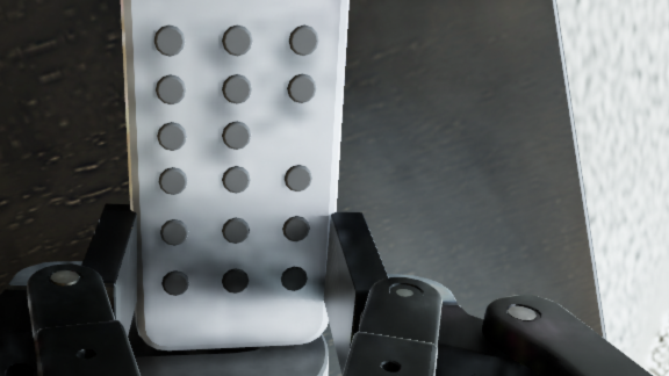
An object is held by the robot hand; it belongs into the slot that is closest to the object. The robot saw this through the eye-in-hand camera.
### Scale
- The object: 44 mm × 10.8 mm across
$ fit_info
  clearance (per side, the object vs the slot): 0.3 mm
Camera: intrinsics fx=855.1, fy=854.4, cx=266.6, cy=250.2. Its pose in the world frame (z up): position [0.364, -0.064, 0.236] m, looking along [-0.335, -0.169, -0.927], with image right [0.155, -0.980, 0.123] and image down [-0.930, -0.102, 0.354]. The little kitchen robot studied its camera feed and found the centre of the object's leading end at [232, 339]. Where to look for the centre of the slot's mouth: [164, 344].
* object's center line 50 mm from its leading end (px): [234, 132]
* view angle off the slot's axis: 63.0 degrees
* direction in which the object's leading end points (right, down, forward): [-0.02, 0.91, 0.42]
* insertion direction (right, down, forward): [-0.02, 0.93, 0.35]

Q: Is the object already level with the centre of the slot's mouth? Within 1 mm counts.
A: yes
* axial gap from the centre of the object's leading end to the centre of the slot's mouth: 0.9 mm
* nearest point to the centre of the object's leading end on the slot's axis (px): [164, 340]
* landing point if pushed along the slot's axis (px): [232, 343]

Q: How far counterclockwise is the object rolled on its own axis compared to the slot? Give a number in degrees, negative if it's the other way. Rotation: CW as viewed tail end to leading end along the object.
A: 0.3

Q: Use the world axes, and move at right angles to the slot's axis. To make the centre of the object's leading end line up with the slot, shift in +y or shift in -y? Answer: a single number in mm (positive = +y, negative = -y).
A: 15.7

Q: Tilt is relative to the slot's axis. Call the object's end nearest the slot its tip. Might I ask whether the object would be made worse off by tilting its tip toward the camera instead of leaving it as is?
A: No

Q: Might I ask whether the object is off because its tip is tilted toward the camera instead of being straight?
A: No

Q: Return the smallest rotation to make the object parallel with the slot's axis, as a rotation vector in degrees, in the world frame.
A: [-1, 4, 0]

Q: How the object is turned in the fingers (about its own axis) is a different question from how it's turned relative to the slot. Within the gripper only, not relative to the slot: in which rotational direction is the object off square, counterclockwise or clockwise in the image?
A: Counterclockwise

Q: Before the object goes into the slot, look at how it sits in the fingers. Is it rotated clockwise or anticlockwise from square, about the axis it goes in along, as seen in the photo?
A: It's rotated anticlockwise from square.

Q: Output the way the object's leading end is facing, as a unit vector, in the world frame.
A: [-0.99, -0.14, -0.07]

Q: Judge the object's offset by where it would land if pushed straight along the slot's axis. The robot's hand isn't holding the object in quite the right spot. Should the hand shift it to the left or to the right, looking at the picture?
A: It should shift it to the left.

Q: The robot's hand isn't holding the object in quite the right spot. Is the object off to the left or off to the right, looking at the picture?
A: It's off to the right.
